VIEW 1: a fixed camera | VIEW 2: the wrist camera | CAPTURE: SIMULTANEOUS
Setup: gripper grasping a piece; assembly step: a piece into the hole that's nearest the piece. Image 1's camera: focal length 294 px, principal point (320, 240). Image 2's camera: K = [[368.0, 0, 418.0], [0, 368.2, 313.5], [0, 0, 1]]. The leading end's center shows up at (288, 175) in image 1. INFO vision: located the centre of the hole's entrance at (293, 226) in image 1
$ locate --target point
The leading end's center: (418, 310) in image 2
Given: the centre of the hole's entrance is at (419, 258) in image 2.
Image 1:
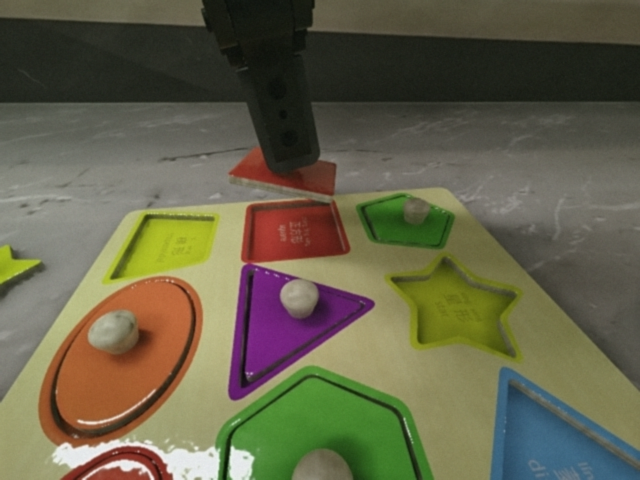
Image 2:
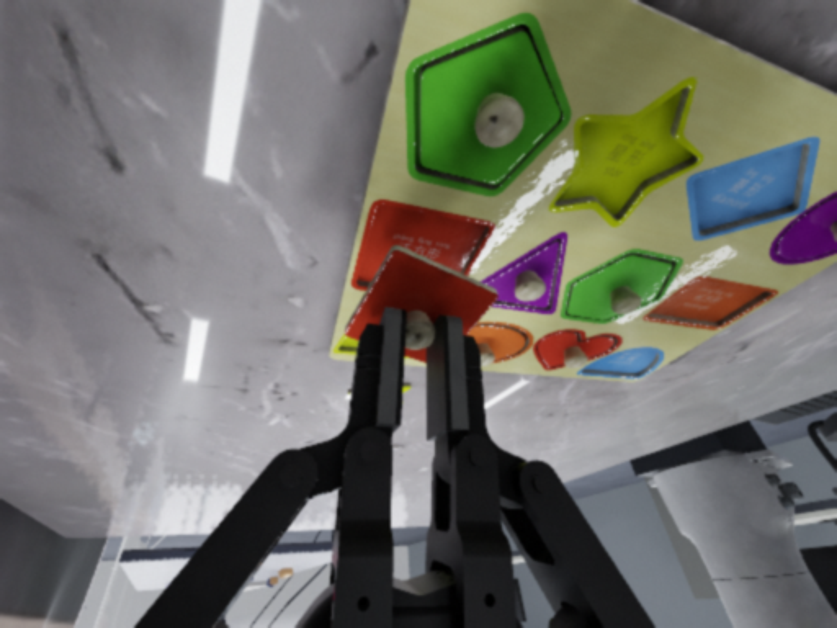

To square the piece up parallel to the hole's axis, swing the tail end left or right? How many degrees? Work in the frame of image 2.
0°
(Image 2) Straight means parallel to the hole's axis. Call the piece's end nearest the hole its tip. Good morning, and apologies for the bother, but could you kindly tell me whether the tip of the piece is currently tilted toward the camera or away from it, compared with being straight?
Away
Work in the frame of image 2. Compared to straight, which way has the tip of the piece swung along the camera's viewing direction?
Away from the camera
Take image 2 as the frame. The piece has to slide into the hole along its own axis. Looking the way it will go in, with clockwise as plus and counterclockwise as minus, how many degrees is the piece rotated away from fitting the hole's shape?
+13°
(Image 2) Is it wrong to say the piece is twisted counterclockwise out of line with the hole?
Yes
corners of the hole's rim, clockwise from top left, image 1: (250, 205), (330, 199), (346, 251), (245, 260)
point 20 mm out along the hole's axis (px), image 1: (291, 190)
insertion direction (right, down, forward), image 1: [0.01, 0.78, 0.63]
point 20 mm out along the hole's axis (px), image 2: (423, 296)
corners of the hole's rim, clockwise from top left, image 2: (377, 202), (492, 226), (449, 299), (355, 286)
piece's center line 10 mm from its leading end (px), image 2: (420, 329)
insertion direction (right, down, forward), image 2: [-0.09, -0.80, 0.59]
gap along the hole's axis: 26.4 mm
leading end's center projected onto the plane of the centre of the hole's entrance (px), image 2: (413, 258)
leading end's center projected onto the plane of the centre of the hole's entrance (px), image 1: (292, 223)
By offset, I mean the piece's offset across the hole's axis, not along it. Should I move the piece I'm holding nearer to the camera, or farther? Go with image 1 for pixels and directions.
I should move it nearer.
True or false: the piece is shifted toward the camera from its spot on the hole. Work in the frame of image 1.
False
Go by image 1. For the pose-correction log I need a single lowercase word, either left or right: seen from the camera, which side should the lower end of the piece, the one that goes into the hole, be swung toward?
right
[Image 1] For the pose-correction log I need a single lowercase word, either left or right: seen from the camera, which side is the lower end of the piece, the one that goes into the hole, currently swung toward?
left
